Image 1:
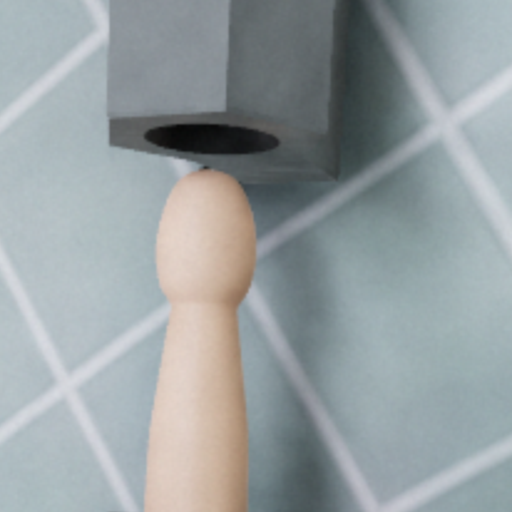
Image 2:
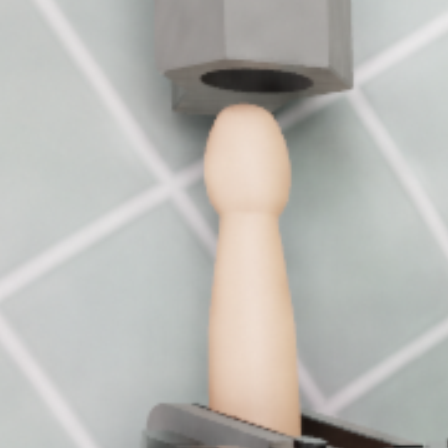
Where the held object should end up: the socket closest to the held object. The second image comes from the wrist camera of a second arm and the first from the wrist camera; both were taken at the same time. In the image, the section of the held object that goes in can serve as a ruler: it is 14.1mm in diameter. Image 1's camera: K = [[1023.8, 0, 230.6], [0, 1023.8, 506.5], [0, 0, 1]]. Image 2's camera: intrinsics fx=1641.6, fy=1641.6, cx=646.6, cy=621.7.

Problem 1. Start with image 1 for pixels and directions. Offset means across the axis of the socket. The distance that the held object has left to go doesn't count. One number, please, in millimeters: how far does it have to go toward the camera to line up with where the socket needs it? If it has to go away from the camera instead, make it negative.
+3.0 mm
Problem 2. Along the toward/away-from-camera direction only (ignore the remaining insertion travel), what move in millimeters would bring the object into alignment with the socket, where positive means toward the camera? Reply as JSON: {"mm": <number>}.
{"mm": 3.0}
